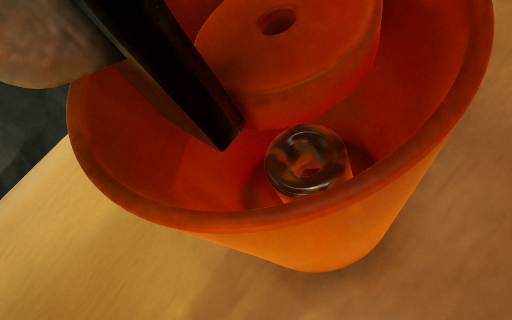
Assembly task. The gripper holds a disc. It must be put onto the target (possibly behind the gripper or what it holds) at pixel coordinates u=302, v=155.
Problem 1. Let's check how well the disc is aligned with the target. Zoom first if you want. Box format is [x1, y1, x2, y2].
[90, 10, 390, 310]
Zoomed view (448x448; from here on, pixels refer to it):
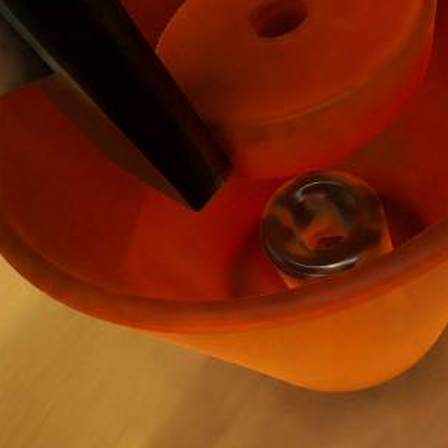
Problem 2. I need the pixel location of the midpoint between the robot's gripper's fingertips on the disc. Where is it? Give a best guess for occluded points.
(271, 57)
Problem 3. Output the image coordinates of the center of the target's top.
(317, 217)
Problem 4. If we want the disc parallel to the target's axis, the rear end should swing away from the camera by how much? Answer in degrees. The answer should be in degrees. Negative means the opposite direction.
-2
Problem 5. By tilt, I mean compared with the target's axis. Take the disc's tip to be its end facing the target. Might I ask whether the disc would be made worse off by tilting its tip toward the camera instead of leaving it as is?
Yes
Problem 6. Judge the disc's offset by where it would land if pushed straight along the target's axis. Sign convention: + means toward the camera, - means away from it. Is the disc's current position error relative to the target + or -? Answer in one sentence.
The error is +.
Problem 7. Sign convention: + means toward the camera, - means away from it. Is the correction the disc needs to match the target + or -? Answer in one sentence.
The correction is -.
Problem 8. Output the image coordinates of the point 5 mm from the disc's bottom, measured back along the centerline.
(281, 45)
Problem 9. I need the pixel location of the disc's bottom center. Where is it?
(292, 72)
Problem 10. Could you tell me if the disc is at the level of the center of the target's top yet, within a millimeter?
No
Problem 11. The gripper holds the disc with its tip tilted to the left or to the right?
The tip is tilted to the right.
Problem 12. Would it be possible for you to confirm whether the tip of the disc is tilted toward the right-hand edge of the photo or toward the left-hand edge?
It is tilted toward the right-hand edge.
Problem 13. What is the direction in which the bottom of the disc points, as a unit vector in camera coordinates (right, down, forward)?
[0.35, 0.49, 0.80]
